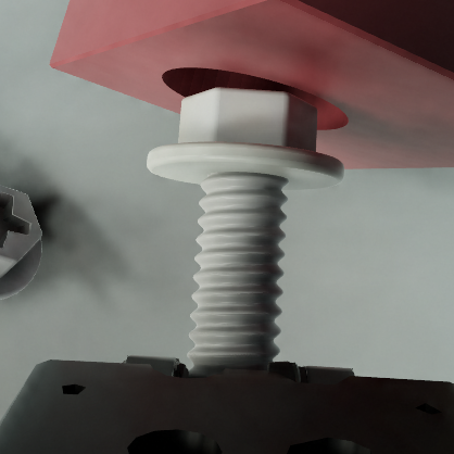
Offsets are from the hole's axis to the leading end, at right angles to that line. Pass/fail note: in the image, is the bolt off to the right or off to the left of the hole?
Off to the left
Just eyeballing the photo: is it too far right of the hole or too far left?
It's too far left.
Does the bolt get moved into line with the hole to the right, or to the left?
right
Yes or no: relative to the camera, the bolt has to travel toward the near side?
No
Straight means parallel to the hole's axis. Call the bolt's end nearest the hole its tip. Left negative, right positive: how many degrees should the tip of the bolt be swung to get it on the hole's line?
10°
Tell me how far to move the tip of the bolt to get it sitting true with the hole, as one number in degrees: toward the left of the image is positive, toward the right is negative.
-10°
